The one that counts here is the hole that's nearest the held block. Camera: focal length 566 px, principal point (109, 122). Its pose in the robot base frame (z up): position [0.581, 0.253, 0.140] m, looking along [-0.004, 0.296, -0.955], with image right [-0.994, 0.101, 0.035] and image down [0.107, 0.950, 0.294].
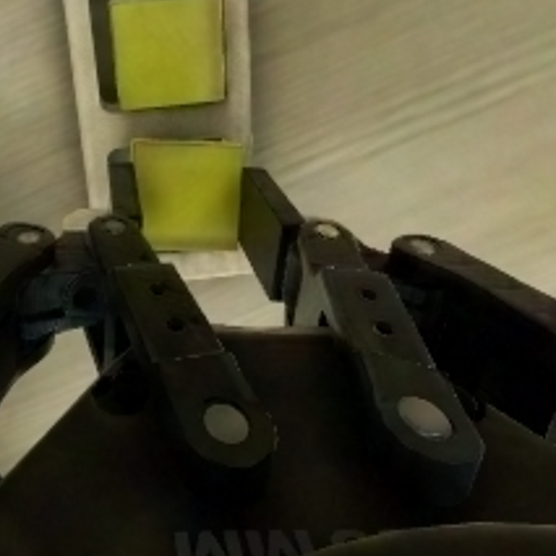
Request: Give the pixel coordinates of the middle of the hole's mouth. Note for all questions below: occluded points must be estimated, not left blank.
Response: (171, 199)
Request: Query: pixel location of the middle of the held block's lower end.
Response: (180, 191)
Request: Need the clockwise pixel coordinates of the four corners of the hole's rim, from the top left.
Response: (105, 149), (229, 136), (234, 246), (117, 258)
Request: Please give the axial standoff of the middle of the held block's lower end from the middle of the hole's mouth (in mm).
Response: 6.9
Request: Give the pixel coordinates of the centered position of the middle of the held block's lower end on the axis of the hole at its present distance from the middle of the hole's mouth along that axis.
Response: (174, 208)
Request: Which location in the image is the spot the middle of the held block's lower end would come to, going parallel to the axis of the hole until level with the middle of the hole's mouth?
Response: (176, 182)
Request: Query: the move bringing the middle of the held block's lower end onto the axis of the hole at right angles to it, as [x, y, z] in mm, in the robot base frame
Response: [2.1, 5.7, 0.0]
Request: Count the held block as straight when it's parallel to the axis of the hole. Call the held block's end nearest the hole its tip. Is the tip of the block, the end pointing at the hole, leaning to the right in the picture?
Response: No
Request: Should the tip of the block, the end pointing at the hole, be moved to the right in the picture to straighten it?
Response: Yes
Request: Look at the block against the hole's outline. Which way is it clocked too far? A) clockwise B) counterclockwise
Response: A
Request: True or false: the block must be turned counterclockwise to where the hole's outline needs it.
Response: True
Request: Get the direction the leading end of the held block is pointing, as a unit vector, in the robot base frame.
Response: [0.03, 0.24, -0.97]
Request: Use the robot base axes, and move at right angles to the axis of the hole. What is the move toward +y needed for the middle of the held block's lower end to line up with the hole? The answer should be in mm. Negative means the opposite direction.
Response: +5.7
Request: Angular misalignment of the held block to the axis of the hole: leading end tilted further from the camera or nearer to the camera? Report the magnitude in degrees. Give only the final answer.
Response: 13° further
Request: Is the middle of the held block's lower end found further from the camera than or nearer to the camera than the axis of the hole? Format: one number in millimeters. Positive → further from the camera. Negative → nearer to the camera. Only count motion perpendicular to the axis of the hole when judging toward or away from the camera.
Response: -5.0
